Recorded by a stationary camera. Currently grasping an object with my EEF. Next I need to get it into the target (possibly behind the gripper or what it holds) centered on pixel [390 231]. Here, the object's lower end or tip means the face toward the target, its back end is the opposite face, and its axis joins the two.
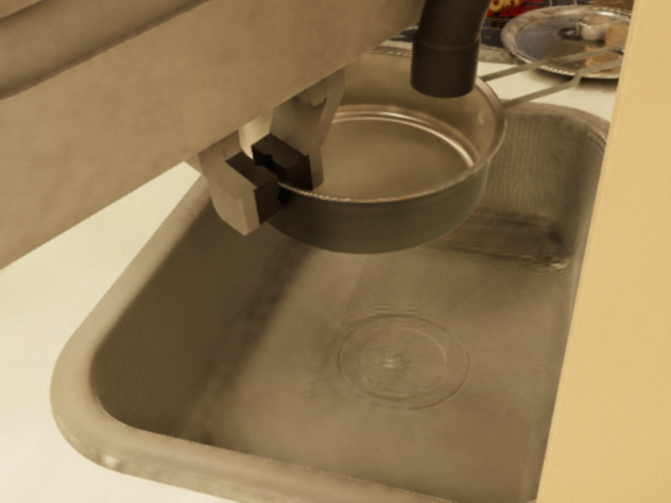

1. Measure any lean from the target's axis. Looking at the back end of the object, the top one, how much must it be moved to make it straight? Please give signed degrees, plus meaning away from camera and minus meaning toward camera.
+5°
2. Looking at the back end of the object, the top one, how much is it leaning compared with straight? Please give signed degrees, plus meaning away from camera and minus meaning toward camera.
-5°
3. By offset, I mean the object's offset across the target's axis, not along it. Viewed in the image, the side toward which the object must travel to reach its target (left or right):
Right
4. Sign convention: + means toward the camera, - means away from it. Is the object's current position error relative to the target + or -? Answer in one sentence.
The error is -.
